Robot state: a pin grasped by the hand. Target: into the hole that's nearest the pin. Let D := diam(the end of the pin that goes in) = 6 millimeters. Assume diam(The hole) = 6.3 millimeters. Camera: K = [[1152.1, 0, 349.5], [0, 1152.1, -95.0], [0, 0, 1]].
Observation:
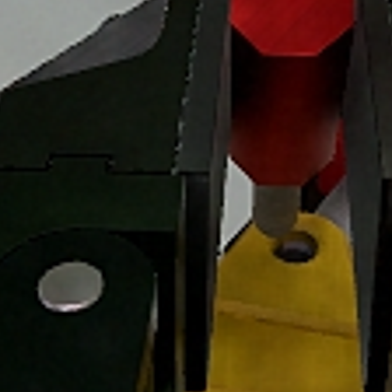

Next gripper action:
Tilt the pin's rear end 25° away from the camera, pivoting on its leading end. Shift the pin 3.1 mm right and 7.5 mm away from the camera. Then slide it straight in.
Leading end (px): (274, 221)
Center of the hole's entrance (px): (296, 243)
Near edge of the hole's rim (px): (294, 261)
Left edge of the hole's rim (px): (273, 242)
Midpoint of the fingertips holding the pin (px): (290, 13)
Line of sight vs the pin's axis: 21°
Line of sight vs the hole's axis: 45°
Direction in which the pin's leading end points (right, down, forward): [-0.08, 0.59, 0.80]
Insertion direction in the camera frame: [-0.08, 0.87, 0.48]
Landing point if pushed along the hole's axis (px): (270, 282)
